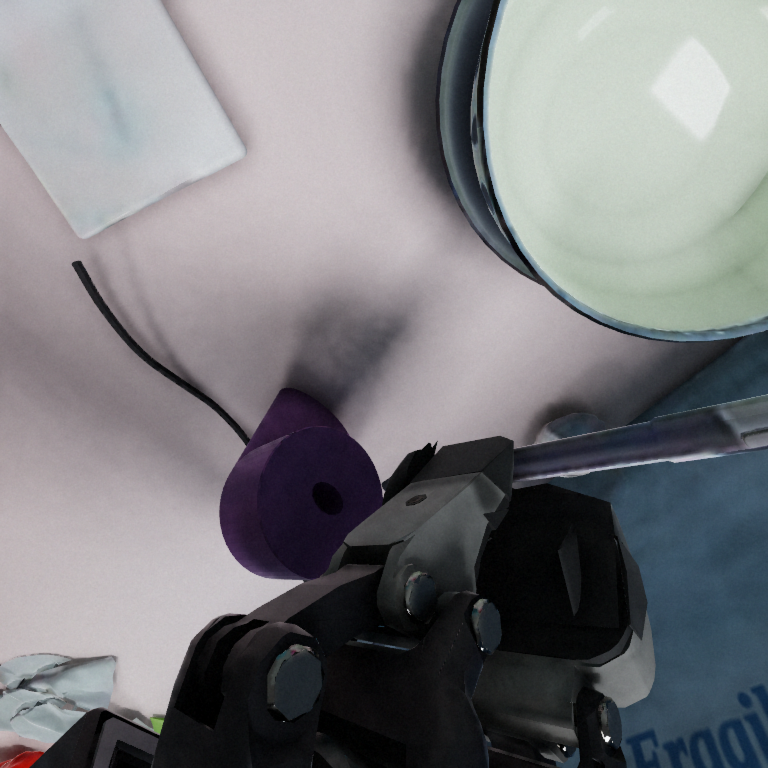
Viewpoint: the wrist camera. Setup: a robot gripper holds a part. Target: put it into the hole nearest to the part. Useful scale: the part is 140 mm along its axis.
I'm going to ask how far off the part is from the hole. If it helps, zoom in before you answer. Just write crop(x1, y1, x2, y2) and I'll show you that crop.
crop(270, 430, 400, 560)
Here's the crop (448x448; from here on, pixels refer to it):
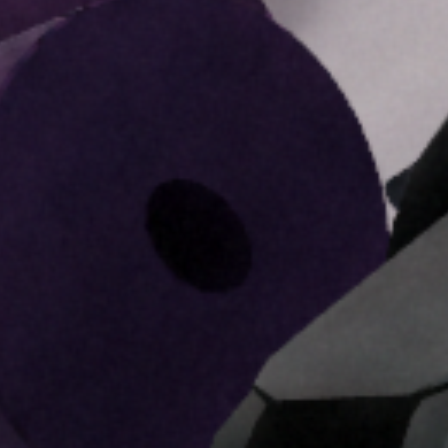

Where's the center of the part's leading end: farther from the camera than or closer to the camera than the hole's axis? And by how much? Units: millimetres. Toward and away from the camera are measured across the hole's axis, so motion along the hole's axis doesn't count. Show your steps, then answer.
Leading end at (399, 197), hole at (199, 236)
Gap along the axis ≈ 22.0 mm
Pushed straight in, it lands at (268, 224)
Its miss has a component of 69.2 px farther from the camera
Scale that way ≈ 7.53 px/mm
Offset = 69.2 / 7.53 = 9.2 mm
Answer: Farther, 9.2 mm
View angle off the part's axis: 45°
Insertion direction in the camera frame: [-0.66, 0.30, 0.69]
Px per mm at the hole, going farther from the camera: 7.8
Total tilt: 3°
